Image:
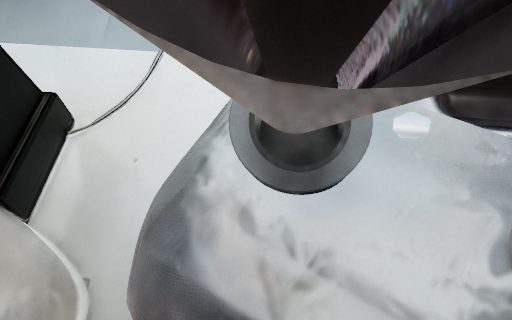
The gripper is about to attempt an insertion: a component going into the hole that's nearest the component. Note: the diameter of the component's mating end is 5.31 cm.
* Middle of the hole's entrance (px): (299, 120)
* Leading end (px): (295, 89)
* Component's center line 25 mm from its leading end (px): (297, 83)
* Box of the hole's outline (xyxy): [254, 76, 344, 165]
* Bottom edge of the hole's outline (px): (299, 166)
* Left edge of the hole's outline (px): (253, 121)
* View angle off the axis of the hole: 12°
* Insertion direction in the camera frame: [0.12, 0.10, 0.99]
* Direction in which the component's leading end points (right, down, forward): [0.09, -0.07, 0.99]
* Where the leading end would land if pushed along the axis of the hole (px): (295, 93)
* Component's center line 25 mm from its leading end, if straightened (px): (295, 75)

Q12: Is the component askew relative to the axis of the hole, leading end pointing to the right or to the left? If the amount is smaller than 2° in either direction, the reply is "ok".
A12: ok

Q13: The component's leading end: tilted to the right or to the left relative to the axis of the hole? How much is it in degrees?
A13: 1° left

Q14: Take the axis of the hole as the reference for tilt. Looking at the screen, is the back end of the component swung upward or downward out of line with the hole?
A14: downward

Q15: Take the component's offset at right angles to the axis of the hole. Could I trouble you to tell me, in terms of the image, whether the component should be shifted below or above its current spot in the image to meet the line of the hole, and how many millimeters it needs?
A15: Below, 17 mm

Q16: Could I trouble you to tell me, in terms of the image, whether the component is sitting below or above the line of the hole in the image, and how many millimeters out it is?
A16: Above, 17 mm
